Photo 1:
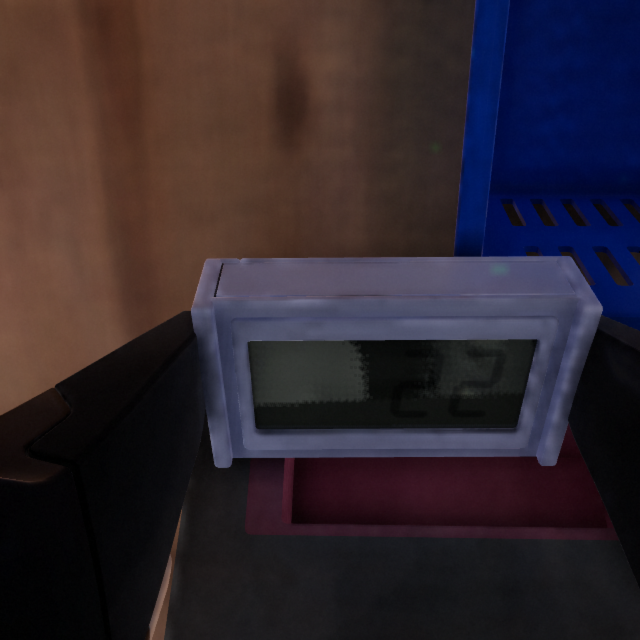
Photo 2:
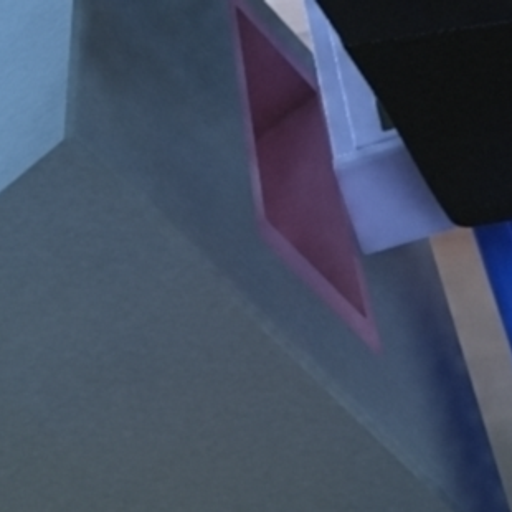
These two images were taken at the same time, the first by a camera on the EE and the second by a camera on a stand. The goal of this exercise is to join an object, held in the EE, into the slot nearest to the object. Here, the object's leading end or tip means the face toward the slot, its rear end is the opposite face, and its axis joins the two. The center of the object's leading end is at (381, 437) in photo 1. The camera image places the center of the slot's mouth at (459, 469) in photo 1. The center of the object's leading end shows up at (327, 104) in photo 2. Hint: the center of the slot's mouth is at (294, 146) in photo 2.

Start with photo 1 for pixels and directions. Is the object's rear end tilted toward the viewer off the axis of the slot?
No
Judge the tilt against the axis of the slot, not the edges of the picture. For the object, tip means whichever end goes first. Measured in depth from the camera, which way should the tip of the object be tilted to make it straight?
Away from the camera
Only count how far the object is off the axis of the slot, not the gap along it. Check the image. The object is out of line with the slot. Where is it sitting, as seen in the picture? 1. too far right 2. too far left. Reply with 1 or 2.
2
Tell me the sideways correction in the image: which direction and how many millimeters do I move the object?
Right, 14.7 mm
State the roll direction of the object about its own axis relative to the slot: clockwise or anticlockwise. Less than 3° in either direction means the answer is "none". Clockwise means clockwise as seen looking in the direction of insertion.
none
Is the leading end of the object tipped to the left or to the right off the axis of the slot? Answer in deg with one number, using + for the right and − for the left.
5
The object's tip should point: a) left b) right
a
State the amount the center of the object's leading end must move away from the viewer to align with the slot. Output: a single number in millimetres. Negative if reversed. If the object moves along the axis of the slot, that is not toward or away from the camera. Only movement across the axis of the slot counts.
-0.2
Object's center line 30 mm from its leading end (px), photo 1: (391, 298)
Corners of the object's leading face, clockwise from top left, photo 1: (224, 409), (533, 407), (556, 468), (214, 469)
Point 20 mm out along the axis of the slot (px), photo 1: (478, 425)
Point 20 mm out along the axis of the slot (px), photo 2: (413, 55)
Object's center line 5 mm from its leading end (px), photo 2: (360, 93)
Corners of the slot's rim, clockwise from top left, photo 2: (234, 3), (316, 91), (367, 321), (265, 218)
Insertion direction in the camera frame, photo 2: [-0.73, 0.54, 0.42]
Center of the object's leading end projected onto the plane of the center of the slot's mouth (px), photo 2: (305, 120)
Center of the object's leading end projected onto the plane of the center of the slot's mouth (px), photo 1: (380, 445)
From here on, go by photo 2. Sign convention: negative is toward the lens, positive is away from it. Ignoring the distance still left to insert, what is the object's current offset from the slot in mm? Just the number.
14.6
